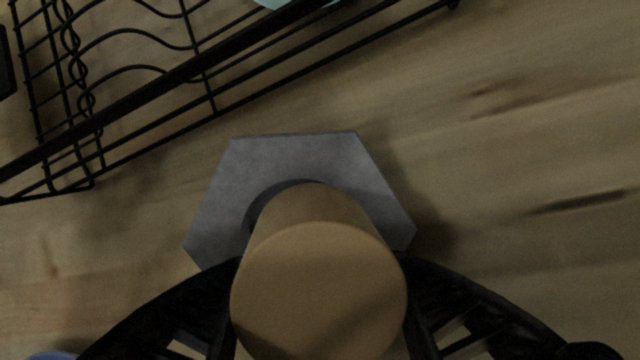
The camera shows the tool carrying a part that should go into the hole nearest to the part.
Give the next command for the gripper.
Move the part 6 mm to the left. Then push it straight in.
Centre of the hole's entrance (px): (300, 237)
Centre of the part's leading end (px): (312, 238)
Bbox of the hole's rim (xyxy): [240, 179, 360, 292]
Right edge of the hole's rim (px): (360, 237)
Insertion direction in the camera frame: [-0.04, -0.18, 0.98]
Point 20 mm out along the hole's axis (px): (300, 253)
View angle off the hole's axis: 21°
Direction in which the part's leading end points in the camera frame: [-0.07, -0.20, 0.98]
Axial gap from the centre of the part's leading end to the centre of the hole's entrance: 3 mm
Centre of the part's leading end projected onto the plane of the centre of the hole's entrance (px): (312, 236)
